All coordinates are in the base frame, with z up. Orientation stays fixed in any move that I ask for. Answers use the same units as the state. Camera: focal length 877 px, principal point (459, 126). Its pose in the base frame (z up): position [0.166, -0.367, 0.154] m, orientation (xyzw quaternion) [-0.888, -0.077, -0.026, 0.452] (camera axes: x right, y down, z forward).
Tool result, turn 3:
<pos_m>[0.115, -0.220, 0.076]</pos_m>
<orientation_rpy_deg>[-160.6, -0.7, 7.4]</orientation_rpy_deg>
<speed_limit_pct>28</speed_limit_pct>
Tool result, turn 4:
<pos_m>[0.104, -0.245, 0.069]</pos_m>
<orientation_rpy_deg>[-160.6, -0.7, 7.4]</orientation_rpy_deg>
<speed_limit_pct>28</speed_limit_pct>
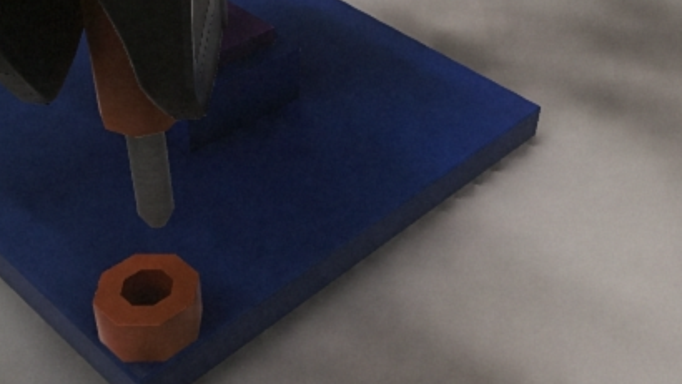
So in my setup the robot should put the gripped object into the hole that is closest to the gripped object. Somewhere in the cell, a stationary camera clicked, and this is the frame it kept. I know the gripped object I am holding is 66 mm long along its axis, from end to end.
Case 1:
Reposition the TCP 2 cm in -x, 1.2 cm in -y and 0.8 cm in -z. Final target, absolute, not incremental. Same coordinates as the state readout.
[0.084, -0.257, 0.061]
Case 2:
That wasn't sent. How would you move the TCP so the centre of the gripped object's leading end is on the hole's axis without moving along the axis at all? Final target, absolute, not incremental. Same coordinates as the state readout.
[0.103, -0.251, 0.069]
